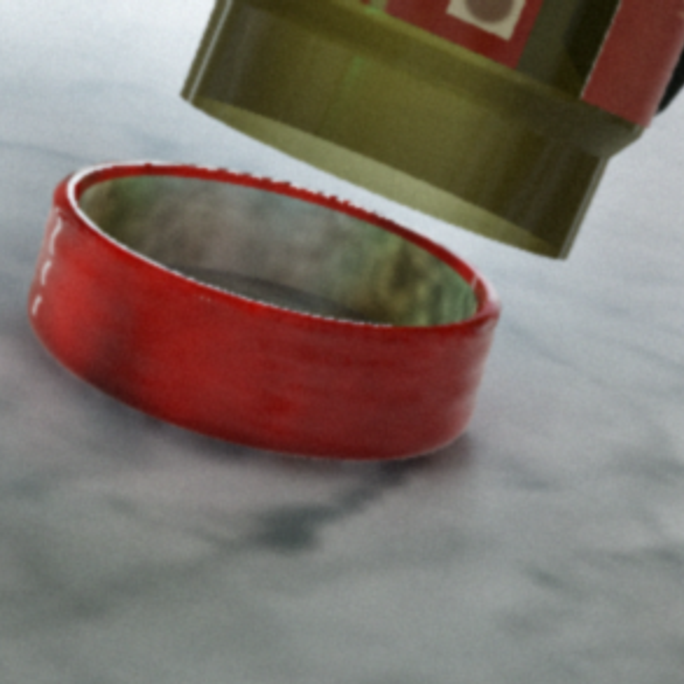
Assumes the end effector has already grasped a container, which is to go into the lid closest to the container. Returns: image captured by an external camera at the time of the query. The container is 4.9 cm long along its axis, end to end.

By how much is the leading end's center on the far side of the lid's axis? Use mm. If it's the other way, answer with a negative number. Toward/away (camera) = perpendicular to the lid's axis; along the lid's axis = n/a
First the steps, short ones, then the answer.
Leading end at (377, 178), lid at (286, 240)
Gap along the axis ≈ 7.8 mm
Pushed straight in, it lands at (357, 252)
Its miss has a component of 8.1 px to the far side
Scale that way ≈ 2.92 px/mm
Offset = 8.1 / 2.92 = 2.8 mm
Answer: 2.8
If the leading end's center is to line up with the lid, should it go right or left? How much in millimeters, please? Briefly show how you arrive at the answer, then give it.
Leading end at (377, 178), lid at (286, 240)
Gap along the axis ≈ 7.8 mm
Pushed straight in, it lands at (357, 252)
Its miss has a component of 72.2 px right
Scale that way ≈ 10.41 px/mm
Offset = 72.2 / 10.41 = 6.9 mm
Answer: 6.9 mm left
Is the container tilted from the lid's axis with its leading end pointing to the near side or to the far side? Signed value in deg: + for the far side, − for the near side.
-10
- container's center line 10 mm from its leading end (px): (416, 82)
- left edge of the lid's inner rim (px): (75, 181)
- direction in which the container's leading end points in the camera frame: [-0.40, 0.90, 0.16]
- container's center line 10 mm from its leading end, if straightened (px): (404, 79)
